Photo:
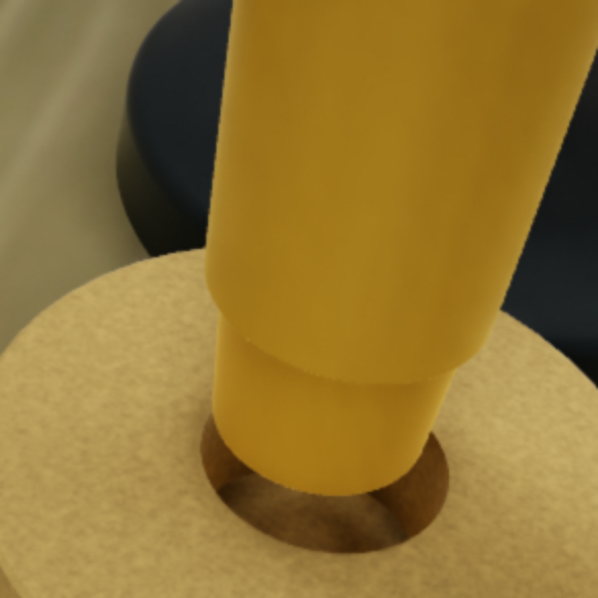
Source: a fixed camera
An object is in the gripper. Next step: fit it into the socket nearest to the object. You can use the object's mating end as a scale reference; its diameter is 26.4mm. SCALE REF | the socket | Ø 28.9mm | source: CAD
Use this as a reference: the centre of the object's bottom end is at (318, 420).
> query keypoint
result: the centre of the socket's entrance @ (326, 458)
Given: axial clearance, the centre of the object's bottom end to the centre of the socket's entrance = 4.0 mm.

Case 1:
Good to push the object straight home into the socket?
No. Shift the object 0.2 cm right and 0.1 cm towards the camera. Then push it straight in.
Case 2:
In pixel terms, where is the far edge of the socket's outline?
(345, 378)
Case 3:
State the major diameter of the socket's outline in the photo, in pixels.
252 px
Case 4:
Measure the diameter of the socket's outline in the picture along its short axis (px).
174 px
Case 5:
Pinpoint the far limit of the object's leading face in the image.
(335, 353)
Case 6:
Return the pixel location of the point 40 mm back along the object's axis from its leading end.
(396, 94)
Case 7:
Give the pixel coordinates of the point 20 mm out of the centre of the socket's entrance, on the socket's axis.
(360, 320)
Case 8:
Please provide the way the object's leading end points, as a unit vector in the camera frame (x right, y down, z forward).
[-0.16, 0.61, 0.78]
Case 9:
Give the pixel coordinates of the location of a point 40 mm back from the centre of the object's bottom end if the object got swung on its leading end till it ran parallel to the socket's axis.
(394, 94)
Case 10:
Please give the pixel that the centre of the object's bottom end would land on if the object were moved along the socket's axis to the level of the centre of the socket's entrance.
(312, 446)
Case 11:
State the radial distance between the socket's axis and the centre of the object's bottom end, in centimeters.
0.2 cm
